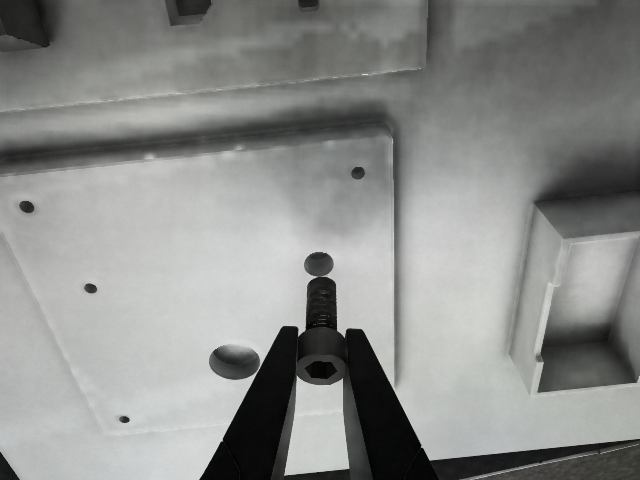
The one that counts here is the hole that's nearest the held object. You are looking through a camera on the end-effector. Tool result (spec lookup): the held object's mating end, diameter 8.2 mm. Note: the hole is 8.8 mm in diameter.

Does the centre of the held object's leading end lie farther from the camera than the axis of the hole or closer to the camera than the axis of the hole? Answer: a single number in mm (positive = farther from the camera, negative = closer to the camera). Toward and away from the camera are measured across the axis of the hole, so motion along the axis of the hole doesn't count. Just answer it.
-2
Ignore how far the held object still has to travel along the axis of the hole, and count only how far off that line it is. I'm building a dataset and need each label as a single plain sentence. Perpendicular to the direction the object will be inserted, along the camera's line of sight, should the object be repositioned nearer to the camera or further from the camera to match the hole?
It should be repositioned further from the camera.
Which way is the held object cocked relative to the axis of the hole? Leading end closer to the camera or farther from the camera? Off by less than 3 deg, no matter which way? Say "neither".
Closer
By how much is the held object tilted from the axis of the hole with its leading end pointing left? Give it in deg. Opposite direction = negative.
-4
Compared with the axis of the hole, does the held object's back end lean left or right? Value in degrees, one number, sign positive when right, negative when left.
-4
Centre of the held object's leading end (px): (321, 286)
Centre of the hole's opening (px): (318, 264)
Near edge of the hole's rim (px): (317, 252)
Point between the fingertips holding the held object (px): (316, 338)
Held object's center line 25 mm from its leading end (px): (321, 358)
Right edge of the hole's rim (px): (333, 263)
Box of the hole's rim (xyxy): [304, 252, 333, 276]
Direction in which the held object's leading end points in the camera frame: [0.01, -0.64, 0.77]
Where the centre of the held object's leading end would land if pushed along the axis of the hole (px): (319, 259)
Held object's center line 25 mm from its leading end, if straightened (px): (327, 350)
